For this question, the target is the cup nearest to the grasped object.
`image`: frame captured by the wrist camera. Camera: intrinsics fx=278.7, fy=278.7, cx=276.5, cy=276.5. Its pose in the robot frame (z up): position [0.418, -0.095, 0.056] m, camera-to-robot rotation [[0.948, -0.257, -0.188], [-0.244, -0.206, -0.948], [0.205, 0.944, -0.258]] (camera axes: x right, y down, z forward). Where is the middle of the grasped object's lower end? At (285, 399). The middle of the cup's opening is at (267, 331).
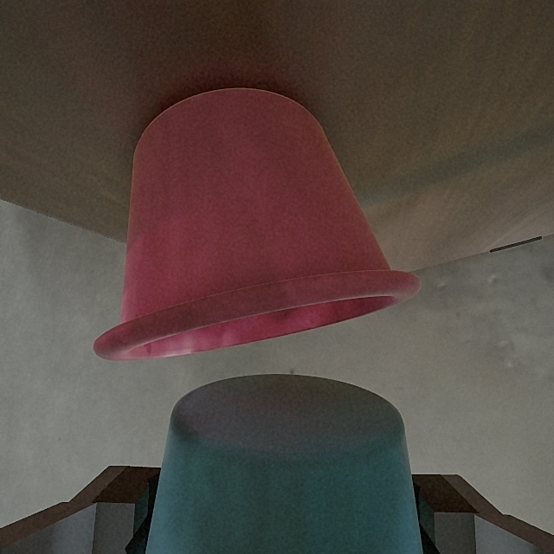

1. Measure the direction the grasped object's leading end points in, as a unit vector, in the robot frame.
[0.26, 0.11, -0.96]
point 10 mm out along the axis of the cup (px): (275, 373)
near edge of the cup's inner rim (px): (261, 314)
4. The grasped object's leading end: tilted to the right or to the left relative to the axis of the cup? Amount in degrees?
13° right
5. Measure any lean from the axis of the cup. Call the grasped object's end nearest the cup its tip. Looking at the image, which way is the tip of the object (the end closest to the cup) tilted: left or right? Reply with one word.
right
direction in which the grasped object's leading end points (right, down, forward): [0.02, -1.00, 0.10]
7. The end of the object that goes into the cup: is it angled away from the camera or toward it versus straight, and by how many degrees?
Toward the camera, 10°
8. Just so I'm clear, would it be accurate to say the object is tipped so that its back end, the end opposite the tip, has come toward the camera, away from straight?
No
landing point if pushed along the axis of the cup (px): (272, 333)
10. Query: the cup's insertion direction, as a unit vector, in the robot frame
[0.00, 0.00, -1.00]
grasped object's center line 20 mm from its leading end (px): (284, 480)
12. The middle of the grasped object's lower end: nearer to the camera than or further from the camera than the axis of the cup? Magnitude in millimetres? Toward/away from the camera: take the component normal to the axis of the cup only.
Hard to tell from this view: probably between 4.0 mm further and 18.0 mm further. I'd look again from closer, or from another side.
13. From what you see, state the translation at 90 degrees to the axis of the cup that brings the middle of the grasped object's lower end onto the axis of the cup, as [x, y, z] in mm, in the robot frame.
[1.4, 10.2, 0.0]
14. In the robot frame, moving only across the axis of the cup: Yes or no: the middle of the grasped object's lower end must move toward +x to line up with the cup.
yes
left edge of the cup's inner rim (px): (142, 357)
